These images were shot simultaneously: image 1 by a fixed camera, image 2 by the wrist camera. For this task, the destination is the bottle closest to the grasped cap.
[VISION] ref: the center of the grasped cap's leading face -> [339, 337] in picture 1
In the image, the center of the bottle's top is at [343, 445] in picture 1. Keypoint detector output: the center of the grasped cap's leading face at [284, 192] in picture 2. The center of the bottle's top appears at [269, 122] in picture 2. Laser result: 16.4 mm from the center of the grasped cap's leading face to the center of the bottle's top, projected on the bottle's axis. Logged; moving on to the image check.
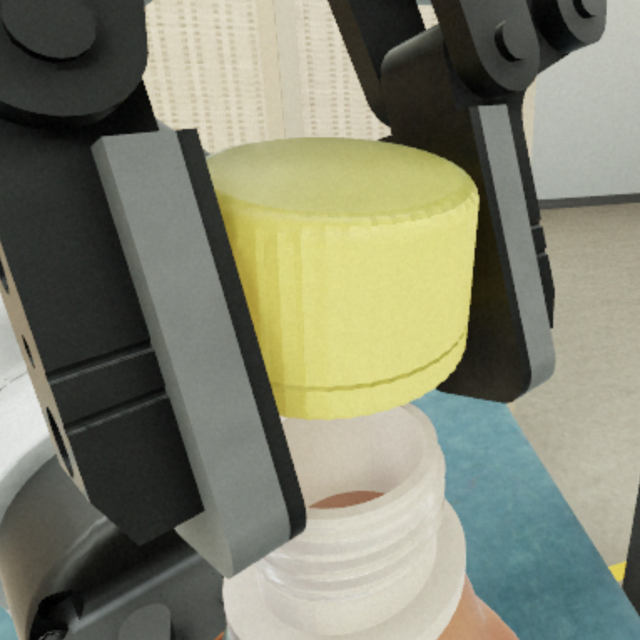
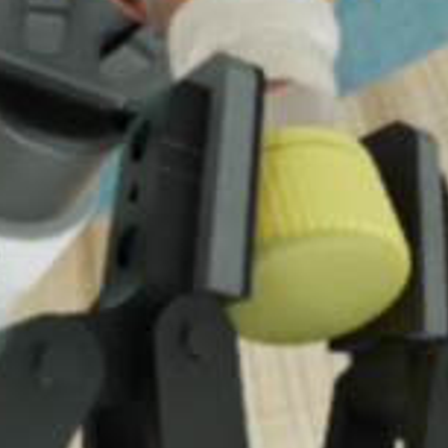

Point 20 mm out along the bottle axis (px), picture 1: [335, 310]
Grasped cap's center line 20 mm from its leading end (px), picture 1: [339, 181]
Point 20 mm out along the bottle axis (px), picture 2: [288, 210]
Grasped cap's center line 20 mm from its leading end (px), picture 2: [313, 288]
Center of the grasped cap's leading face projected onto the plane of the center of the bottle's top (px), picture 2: [269, 120]
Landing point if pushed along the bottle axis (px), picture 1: [346, 446]
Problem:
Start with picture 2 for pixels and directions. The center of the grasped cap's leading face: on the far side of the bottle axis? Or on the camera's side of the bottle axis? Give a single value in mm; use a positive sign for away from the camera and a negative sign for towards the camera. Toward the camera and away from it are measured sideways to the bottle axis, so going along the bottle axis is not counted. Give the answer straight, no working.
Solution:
-0.3
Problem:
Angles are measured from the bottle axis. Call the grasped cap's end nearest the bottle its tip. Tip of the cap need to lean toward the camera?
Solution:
Yes
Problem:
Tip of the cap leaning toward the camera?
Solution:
No
